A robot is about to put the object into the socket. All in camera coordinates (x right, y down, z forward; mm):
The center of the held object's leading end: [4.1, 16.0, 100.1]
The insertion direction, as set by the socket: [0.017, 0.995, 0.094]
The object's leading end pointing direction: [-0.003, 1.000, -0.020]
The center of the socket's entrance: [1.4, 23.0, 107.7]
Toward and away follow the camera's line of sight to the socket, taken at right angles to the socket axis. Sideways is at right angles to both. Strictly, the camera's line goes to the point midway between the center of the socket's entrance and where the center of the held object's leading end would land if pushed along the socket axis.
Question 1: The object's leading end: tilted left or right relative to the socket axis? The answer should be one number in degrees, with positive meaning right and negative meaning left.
-1

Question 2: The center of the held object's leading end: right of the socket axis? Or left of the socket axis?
right

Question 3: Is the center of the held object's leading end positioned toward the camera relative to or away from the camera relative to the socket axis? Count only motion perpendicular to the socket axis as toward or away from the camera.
toward

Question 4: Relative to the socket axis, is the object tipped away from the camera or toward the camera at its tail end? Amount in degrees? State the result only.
7° away
